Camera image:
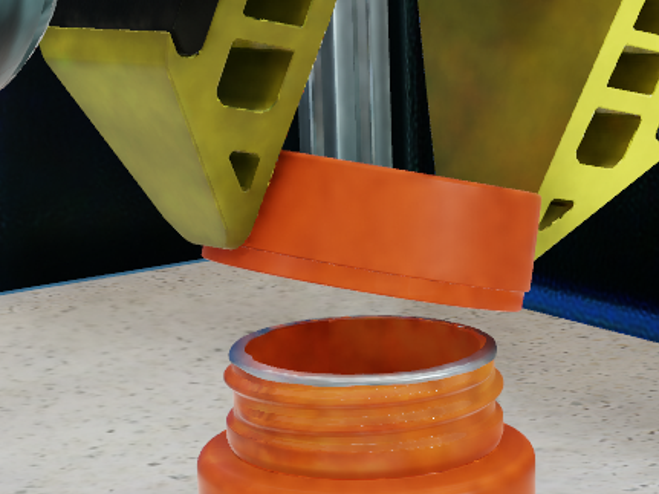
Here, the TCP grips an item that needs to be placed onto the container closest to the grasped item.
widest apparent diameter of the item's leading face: 324 px
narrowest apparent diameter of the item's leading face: 16 px

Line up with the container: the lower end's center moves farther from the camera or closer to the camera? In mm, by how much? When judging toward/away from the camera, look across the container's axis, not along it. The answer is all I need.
closer, 3 mm

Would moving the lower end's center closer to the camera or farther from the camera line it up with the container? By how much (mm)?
closer, 3 mm
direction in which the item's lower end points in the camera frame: [-0.17, 0.99, 0.00]
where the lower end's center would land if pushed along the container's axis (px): (362, 339)
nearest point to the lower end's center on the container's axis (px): (360, 287)
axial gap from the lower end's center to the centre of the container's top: 9 mm

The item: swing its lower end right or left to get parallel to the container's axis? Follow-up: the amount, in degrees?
right, 11.3°

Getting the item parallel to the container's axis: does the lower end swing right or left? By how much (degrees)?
right, 11.3°

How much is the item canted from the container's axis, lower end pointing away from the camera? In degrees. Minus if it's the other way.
-9.3

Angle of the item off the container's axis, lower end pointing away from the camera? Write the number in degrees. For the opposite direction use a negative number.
-9.3
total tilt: 14.6°
